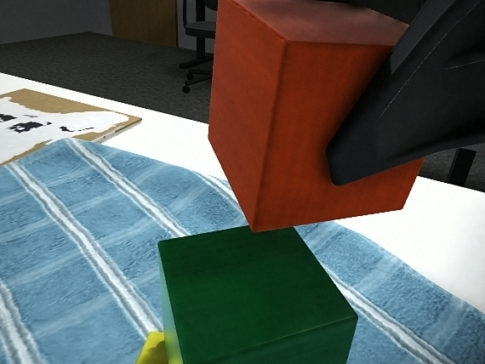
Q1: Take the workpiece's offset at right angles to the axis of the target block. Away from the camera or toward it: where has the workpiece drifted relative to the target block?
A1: Away from it
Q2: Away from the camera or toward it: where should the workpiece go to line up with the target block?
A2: Toward it
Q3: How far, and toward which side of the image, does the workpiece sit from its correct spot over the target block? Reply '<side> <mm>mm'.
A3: right 12.2mm
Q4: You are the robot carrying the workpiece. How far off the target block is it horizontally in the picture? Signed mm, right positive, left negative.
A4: +12.2 mm
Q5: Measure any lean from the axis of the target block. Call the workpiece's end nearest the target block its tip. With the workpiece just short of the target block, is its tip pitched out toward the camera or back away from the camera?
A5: Back away from the camera
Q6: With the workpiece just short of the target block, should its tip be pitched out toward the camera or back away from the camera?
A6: Out toward the camera
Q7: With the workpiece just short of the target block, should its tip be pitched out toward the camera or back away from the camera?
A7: Out toward the camera
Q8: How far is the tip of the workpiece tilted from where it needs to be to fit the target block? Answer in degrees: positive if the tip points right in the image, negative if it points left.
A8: -5°
